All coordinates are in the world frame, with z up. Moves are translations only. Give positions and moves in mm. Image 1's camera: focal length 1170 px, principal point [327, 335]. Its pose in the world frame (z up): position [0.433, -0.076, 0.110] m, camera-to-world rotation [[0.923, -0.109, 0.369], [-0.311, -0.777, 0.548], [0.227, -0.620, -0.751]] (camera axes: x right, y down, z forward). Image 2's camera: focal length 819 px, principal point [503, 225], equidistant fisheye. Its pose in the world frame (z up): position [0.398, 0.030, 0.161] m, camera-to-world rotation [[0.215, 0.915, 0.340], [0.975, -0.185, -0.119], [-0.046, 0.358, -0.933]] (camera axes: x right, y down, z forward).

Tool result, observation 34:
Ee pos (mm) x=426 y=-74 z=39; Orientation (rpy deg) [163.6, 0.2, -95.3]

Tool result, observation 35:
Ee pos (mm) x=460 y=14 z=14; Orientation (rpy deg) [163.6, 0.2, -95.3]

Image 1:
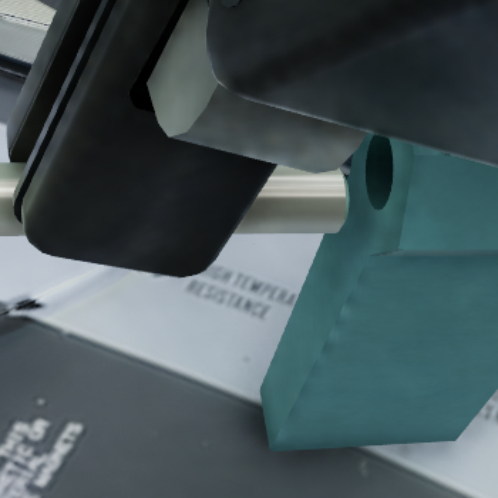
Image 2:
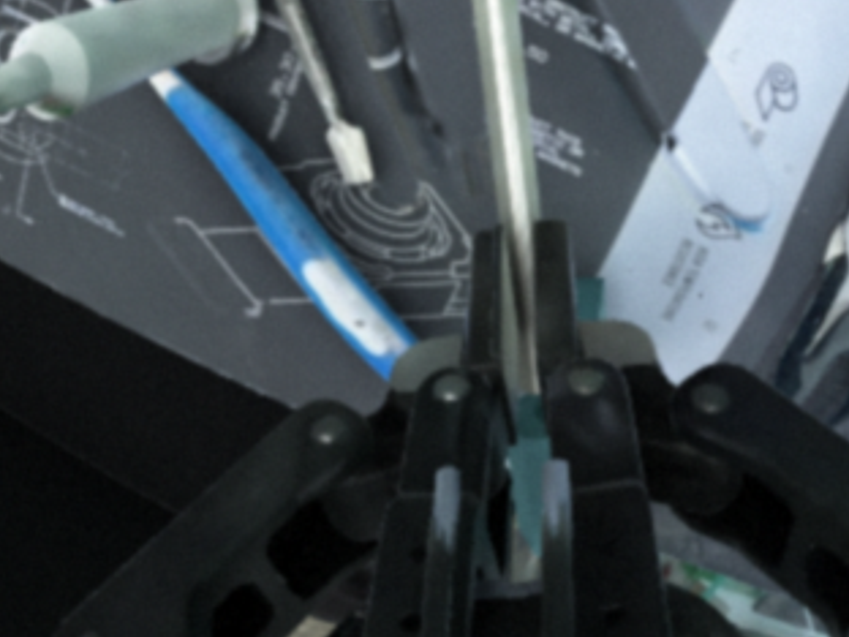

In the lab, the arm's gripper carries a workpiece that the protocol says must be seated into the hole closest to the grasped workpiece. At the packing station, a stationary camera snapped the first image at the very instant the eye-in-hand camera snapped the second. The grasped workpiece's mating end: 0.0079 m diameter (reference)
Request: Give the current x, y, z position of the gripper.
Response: x=460 y=14 z=14
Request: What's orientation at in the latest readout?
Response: [163.6, 0.2, -95.3]
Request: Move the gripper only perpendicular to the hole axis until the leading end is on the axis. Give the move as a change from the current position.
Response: x=0 y=3 z=2
